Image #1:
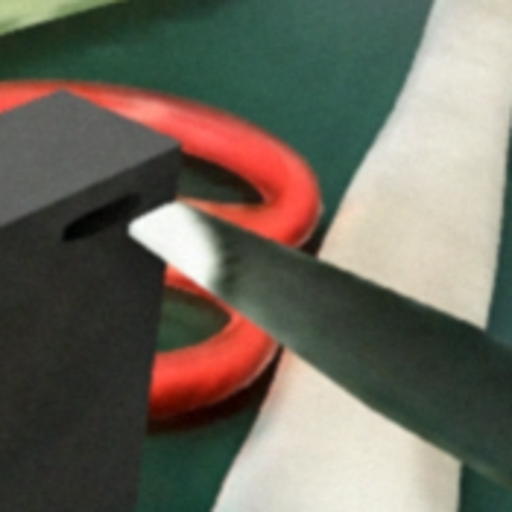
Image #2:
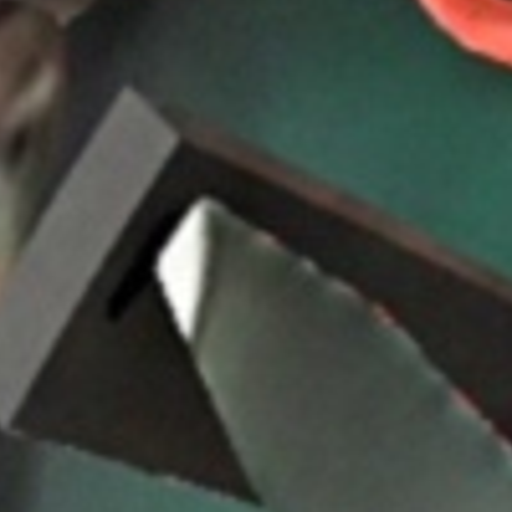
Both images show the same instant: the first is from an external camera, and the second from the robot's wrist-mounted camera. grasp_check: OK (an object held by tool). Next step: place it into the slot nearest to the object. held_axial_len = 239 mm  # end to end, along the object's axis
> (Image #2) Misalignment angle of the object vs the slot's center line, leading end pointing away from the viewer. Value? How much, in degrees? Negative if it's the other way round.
-3

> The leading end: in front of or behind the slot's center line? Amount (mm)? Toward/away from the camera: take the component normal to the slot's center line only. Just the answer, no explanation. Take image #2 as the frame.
1 mm in front

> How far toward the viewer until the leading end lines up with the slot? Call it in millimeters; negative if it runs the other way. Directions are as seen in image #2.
-1
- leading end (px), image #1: (153, 216)
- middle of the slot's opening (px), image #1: (102, 218)
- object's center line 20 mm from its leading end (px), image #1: (310, 303)
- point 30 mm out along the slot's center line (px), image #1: (349, 339)
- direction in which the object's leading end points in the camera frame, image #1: [-0.78, -0.45, 0.44]
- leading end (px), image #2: (183, 234)
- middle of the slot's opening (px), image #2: (143, 267)
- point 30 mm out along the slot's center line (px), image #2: (252, 398)
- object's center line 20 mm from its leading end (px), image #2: (265, 321)
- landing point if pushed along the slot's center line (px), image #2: (174, 224)
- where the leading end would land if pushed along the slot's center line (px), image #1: (133, 206)

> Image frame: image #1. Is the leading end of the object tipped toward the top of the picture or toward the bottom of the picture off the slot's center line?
up

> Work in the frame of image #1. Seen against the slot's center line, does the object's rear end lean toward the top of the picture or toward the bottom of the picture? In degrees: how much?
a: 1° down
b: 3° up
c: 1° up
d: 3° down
d

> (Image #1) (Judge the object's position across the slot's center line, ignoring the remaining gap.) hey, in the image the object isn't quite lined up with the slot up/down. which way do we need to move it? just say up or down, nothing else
down

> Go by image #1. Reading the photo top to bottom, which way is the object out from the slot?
Toward the top
